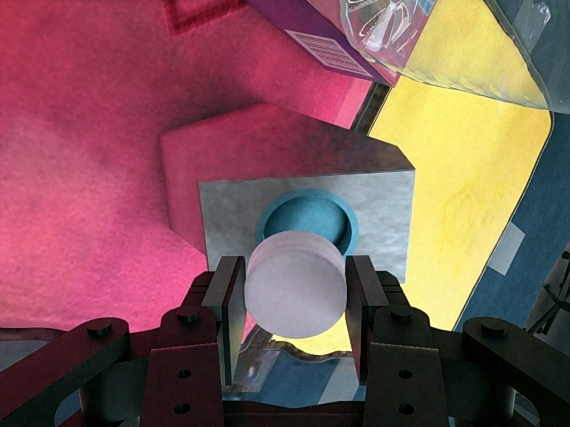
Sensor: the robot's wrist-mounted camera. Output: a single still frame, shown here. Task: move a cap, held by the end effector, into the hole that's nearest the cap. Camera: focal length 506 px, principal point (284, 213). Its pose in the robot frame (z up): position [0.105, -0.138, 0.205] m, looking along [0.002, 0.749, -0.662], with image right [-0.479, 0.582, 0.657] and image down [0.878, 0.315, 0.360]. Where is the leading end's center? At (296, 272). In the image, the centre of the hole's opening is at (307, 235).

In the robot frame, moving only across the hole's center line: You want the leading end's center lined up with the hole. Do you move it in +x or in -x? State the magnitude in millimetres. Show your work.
Move right ≈ 6.2 mm, along [-0.63, 0.50, 0.59]
Move away from the camera ≈ 2.0 mm, along [0.69, 0.72, 0.13]
x: 6.2 × -0.63 + 2.0 × 0.69 = -2.5 mm
=> 2.5 mm -x
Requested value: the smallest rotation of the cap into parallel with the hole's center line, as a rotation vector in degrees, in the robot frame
[-5, -4, 0]
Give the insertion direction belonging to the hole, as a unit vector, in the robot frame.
[-0.36, 0.49, -0.79]
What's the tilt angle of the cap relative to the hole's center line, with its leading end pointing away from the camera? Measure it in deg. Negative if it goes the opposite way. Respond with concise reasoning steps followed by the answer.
If it were straight, the cap would be seen about 34° from end-on
It's seen about 33° from end-on
Its tail end leans 34 - 33 = 1° towards the camera, so its leading end points away from the camera
=> 1
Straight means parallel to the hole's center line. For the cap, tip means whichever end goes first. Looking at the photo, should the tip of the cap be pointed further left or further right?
It should be pointed further left.
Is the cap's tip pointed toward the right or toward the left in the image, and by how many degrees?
Toward the right, 6°
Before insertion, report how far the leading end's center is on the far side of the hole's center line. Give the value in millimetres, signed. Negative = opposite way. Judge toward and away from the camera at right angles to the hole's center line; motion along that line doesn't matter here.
-2.0
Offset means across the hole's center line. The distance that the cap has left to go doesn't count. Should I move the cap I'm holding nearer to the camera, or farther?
I should move it farther.
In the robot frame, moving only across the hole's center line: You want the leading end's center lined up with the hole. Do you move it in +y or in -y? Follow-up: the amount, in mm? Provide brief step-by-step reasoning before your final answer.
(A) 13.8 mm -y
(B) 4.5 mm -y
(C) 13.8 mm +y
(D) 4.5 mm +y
Move right ≈ 6.2 mm, along [-0.63, 0.50, 0.59]
Move away from the camera ≈ 2.0 mm, along [0.69, 0.72, 0.13]
y: 6.2 × 0.5 + 2.0 × 0.72 = 4.5 mm
=> D
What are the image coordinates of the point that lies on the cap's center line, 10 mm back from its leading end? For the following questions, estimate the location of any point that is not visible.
(295, 290)
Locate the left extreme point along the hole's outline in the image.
(263, 243)
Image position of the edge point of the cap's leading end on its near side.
(288, 230)
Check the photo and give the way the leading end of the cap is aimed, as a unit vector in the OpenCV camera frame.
[0.05, -0.45, 0.89]
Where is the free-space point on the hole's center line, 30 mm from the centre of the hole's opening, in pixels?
(317, 280)
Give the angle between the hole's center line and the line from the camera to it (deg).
30
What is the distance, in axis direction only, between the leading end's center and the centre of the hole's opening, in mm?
26.6
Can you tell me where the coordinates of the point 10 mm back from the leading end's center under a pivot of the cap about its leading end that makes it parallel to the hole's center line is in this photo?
(299, 290)
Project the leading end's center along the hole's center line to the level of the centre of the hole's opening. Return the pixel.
(290, 234)
